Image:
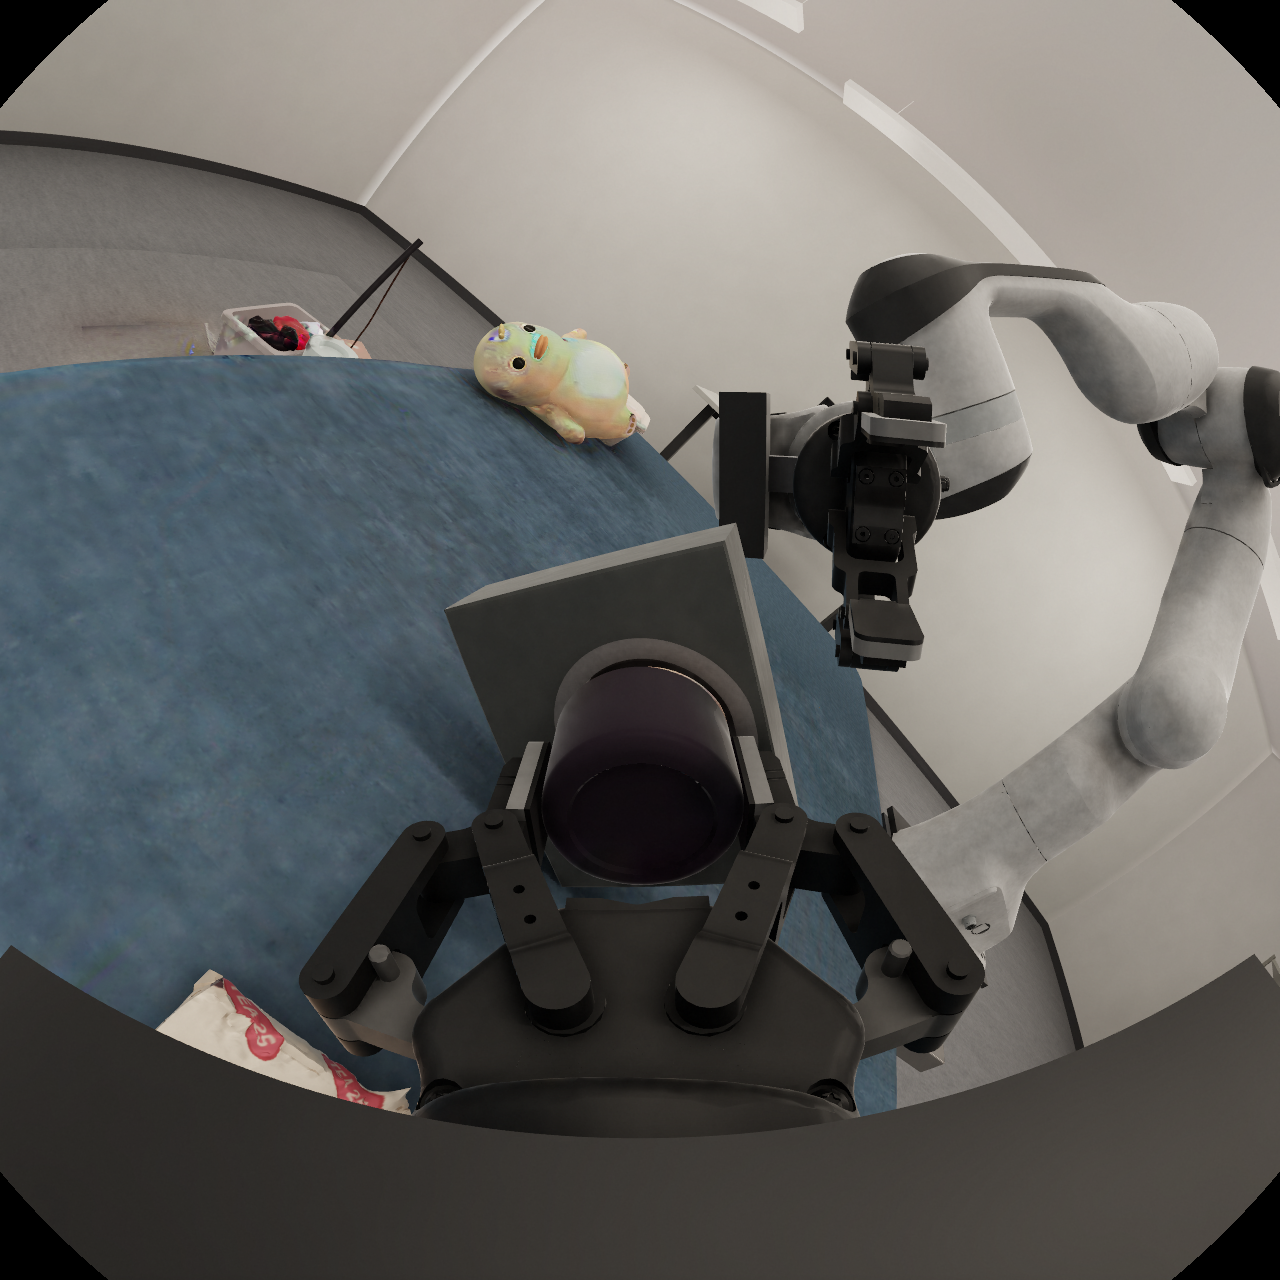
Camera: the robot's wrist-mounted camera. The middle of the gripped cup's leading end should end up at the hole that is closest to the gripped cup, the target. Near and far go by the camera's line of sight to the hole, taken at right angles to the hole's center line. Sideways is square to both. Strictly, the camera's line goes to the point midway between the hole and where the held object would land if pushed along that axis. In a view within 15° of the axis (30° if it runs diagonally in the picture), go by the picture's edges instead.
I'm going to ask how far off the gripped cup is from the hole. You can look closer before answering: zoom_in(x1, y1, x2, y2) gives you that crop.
zoom_in(490, 530, 850, 890)
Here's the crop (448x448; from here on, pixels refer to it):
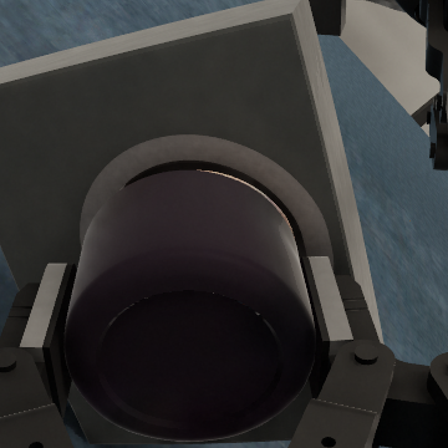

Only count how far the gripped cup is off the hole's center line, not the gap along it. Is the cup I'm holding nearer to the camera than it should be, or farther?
It's nearer than it should be.

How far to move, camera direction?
3.8 mm away from the camera.
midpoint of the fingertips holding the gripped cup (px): (188, 296)
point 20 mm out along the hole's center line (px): (183, 295)
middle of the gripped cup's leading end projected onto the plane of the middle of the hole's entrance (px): (201, 244)
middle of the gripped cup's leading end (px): (191, 263)
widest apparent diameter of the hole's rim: 211 px
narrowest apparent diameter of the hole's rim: 173 px
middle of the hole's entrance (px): (202, 257)
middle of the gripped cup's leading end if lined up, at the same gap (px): (192, 277)

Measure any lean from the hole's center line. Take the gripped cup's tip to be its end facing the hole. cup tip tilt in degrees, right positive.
-14

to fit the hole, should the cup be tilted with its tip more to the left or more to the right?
right
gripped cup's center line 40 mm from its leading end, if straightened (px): (146, 353)
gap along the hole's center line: 10.7 mm
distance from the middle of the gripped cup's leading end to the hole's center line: 4.3 mm
